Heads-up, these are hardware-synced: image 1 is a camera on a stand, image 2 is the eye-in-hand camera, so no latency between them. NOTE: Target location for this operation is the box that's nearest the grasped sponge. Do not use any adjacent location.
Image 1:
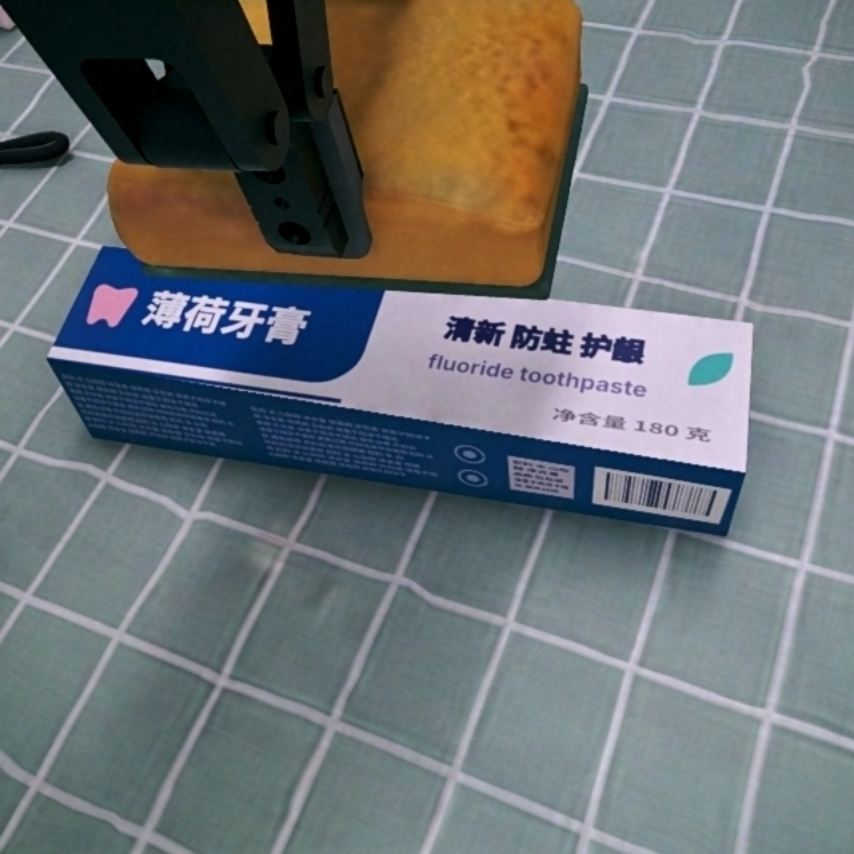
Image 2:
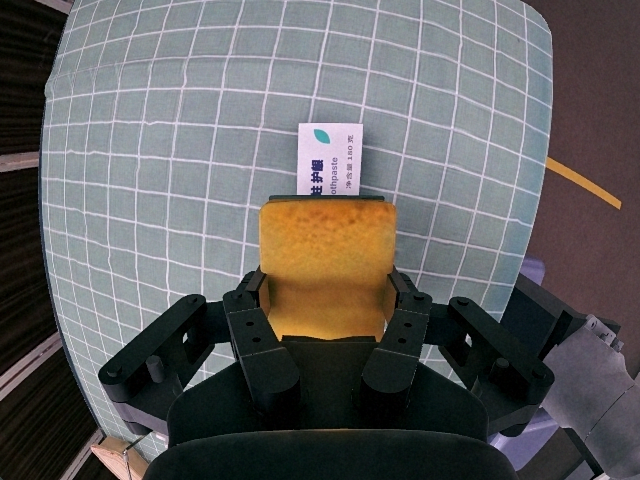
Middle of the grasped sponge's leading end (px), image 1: [369, 185]
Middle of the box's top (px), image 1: [378, 342]
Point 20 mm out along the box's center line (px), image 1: [366, 302]
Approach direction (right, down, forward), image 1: [0.13, 0.51, 0.85]
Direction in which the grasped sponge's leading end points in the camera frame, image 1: [0.18, 0.51, 0.84]
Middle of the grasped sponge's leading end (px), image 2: [326, 274]
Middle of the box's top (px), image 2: [325, 255]
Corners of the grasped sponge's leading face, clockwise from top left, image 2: [268, 195], [383, 194], [373, 336], [279, 336]
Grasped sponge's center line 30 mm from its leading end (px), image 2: [326, 297]
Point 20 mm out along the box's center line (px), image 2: [325, 263]
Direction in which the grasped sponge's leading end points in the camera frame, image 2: [0.02, -0.30, 0.95]
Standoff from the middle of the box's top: 68 mm
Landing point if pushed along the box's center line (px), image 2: [326, 244]
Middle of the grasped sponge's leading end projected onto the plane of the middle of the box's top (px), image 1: [410, 347]
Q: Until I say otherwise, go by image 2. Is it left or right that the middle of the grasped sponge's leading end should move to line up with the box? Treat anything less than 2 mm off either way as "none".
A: none
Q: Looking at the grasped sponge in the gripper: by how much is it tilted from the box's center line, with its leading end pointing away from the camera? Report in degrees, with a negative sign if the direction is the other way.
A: -2.6
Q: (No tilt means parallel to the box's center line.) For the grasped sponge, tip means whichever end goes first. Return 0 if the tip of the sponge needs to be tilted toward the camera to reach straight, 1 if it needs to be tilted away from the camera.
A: 1
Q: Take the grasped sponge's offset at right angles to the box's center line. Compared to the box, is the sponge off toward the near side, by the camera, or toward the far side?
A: Toward the near side, 11 mm.
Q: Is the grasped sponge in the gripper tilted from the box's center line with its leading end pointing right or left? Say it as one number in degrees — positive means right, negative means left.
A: -0.3
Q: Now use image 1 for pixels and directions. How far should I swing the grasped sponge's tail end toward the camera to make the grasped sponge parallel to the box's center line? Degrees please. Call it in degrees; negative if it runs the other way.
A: +0.9
